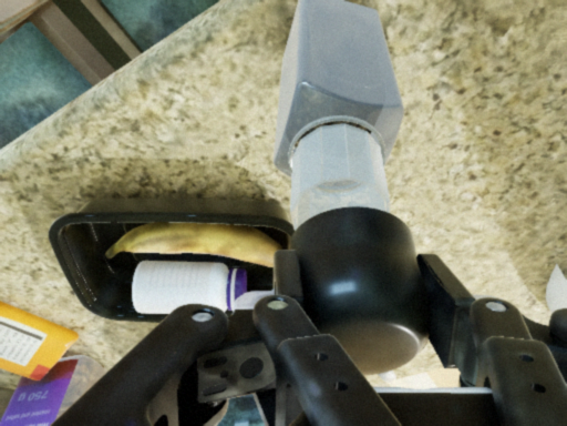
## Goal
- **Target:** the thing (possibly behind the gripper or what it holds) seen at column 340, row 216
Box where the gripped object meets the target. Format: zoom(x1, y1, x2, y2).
zoom(200, 130, 470, 400)
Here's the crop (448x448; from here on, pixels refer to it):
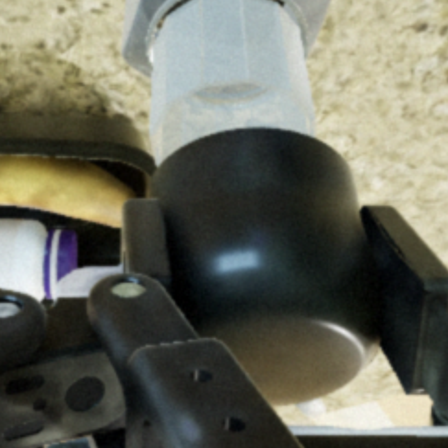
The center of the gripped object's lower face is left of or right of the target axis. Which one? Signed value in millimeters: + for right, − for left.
2.9
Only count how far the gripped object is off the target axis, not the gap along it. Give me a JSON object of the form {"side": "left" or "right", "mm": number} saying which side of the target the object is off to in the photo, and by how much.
{"side": "right", "mm": 2.9}
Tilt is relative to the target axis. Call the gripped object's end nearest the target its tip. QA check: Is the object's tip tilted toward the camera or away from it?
The tip is tilted 4° toward the camera.
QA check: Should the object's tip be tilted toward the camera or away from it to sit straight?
The tip should be tilted 4° away from the camera.
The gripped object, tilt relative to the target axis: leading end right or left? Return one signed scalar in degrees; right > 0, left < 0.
0
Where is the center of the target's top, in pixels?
(233, 143)
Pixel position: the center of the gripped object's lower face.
(249, 197)
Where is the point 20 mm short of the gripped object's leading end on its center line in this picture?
(256, 272)
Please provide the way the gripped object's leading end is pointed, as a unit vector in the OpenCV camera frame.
[0.02, -0.74, 0.67]
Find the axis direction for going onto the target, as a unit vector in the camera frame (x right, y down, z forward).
[0.04, -0.69, 0.73]
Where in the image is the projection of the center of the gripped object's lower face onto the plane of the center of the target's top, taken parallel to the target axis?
(245, 141)
